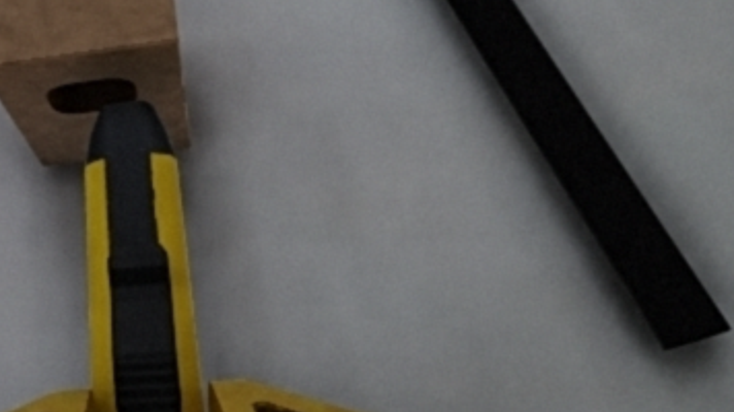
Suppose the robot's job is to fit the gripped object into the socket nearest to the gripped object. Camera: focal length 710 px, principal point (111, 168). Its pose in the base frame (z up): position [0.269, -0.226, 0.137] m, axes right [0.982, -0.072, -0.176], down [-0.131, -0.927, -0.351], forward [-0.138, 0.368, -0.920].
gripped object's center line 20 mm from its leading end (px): (135, 227)
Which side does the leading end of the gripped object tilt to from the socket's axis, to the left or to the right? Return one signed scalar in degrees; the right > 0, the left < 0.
1
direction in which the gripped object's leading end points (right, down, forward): [-0.05, -0.90, 0.43]
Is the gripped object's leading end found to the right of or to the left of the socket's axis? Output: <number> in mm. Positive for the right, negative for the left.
6
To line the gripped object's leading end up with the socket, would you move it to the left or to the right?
left
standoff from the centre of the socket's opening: 7 mm
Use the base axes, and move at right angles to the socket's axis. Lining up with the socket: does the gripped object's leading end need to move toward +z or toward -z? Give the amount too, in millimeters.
6 mm -z
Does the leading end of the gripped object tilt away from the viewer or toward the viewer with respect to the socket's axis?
away
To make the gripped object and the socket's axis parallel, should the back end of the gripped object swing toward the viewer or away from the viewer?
away
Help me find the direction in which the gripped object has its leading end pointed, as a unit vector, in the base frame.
[0.01, 1.00, -0.07]
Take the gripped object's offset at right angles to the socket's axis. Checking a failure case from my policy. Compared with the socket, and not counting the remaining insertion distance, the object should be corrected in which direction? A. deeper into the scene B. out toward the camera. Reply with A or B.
A
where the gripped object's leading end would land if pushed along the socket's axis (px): (124, 76)
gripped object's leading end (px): (127, 112)
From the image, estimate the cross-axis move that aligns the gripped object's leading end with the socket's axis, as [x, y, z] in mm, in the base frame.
[-6.5, 0.0, -5.6]
